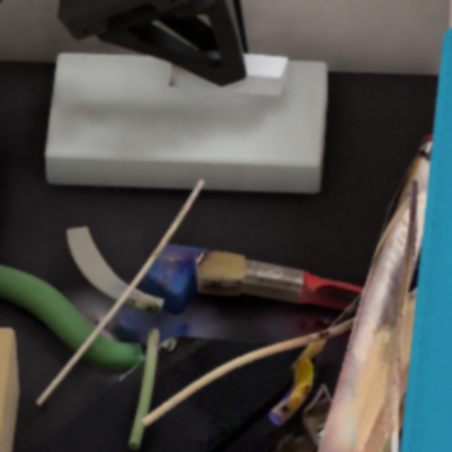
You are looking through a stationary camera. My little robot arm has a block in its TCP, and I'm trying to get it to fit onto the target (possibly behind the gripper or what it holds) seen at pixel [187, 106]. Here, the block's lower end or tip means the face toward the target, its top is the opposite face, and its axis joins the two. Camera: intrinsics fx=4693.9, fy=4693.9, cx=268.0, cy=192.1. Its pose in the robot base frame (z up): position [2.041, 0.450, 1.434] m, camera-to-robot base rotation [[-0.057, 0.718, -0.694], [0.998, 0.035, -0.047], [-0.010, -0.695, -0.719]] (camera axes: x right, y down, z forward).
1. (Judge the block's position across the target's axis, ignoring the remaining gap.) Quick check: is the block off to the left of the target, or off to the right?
It's off to the right.
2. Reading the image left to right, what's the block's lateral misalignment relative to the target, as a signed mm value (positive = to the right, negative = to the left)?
+19 mm
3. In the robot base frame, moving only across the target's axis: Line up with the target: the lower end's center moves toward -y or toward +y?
-y
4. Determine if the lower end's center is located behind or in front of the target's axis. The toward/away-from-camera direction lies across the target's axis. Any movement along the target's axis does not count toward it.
In front
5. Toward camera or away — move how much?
3 mm away from the camera.
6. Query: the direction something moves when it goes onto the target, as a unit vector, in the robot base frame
[0.00, 0.00, -1.00]
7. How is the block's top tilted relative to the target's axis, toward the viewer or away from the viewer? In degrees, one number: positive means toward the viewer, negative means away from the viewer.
1
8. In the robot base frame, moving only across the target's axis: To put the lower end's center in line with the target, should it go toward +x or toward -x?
-x
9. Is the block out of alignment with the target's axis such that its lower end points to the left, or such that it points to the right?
Left
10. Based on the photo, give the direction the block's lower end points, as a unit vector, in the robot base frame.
[-0.01, -0.08, -1.00]
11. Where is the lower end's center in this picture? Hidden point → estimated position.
[227, 81]
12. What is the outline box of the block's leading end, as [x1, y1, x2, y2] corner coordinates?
[168, 67, 285, 96]
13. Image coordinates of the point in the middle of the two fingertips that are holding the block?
[235, 69]
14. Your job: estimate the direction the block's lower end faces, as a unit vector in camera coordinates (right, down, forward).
[-0.07, 0.68, 0.73]
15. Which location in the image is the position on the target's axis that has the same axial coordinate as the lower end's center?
[186, 77]
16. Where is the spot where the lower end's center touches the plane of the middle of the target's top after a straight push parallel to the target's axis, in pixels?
[228, 110]
